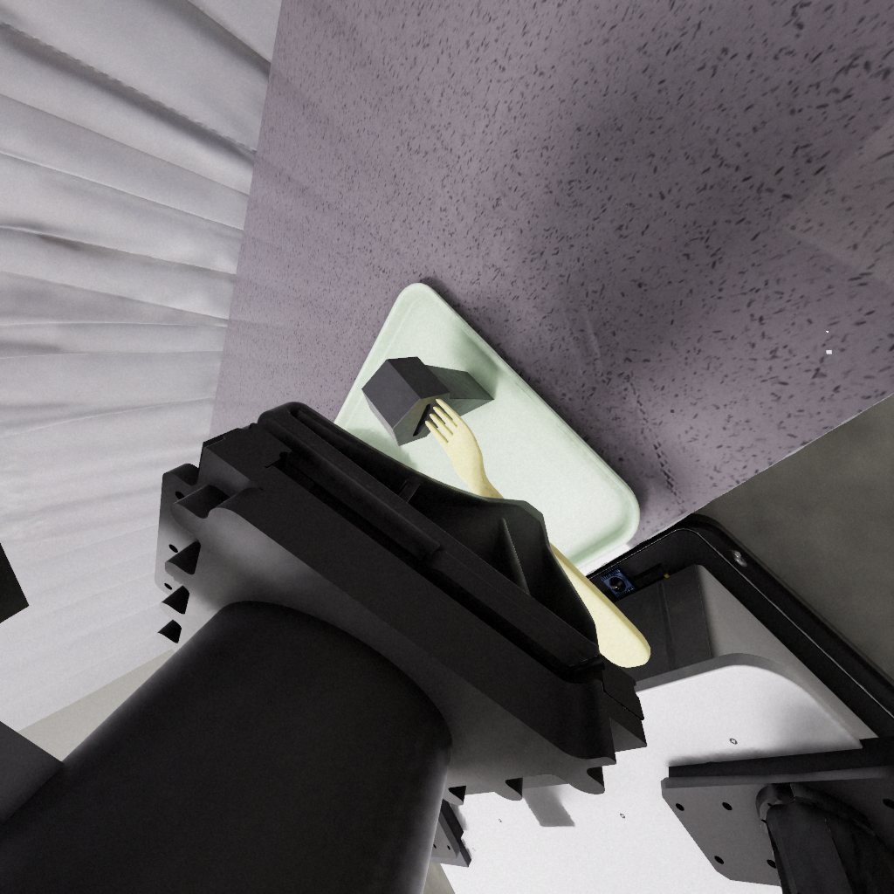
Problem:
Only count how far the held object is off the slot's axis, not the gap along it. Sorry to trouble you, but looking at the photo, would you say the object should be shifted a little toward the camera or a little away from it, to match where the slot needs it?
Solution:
away
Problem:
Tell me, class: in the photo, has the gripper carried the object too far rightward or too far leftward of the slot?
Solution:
It has carried it too far rightward.
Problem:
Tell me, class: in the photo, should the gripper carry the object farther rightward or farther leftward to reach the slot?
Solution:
It should carry it farther leftward.
